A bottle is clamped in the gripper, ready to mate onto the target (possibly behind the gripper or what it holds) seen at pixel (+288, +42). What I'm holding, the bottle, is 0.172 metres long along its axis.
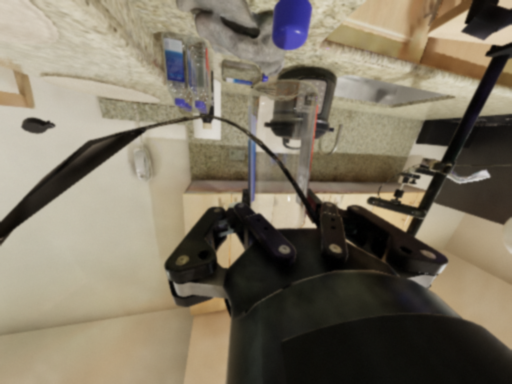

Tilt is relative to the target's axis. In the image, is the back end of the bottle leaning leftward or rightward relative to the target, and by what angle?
Rightward, 4.0°
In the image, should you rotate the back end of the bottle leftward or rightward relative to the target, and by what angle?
Leftward, 4.0°
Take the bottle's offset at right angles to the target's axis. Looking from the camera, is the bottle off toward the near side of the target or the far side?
Near side
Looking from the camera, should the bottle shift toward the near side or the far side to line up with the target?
Far side
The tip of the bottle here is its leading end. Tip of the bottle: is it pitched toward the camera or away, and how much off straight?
Away, 3.1°
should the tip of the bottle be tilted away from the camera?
no
